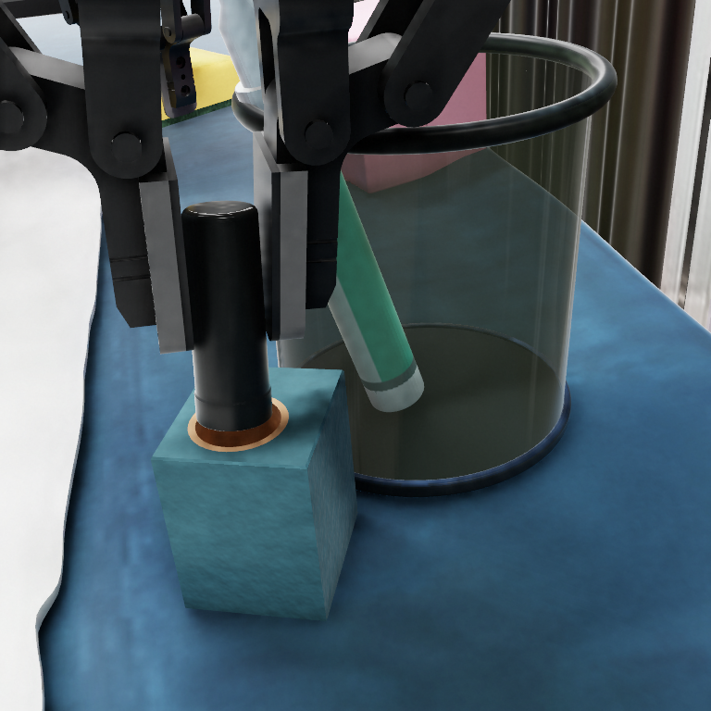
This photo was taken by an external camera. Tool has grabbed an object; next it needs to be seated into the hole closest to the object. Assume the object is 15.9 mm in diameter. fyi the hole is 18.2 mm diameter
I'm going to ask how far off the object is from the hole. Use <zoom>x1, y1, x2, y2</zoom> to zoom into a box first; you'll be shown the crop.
<zoom>80, 160, 430, 510</zoom>
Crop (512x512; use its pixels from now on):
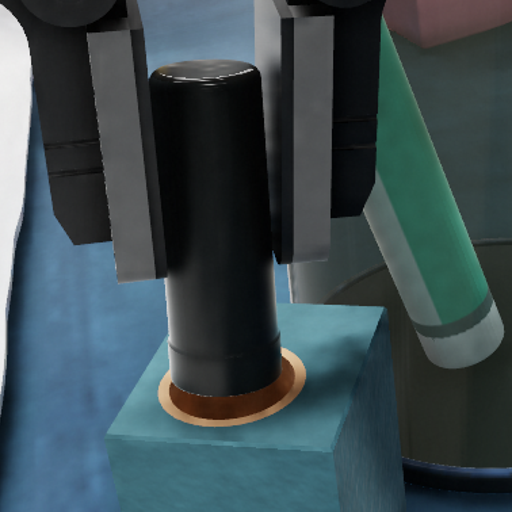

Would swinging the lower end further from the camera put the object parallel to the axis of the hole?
Yes

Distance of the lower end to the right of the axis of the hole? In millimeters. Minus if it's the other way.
-0.5

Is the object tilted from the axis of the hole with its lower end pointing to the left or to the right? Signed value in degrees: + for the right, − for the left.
-5

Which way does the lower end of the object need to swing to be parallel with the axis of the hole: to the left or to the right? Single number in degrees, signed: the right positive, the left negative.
+5
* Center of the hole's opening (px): [232, 382]
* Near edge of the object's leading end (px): [231, 397]
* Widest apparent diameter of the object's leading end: 112 px
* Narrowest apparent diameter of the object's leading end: 46 px
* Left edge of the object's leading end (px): [171, 379]
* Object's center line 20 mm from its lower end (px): [217, 242]
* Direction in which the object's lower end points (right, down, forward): [0.02, 0.93, 0.36]
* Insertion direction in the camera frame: [0.08, 0.86, 0.51]
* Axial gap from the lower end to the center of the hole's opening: 1.5 mm
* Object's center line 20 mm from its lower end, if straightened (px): [206, 253]
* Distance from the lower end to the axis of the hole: 0.5 mm
